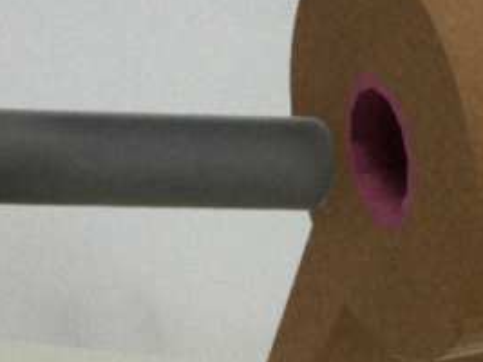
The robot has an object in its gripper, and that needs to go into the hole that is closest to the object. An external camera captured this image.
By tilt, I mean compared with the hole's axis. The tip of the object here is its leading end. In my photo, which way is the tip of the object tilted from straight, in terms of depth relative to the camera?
Toward the camera
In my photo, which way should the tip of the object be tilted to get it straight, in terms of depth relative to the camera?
Away from the camera
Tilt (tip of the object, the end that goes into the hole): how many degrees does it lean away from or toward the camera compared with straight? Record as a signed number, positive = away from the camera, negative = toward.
-2.0°
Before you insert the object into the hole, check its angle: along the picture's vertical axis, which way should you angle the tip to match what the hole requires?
Up
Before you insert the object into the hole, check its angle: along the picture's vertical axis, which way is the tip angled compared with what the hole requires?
Down
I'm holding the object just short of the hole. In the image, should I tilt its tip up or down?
Up
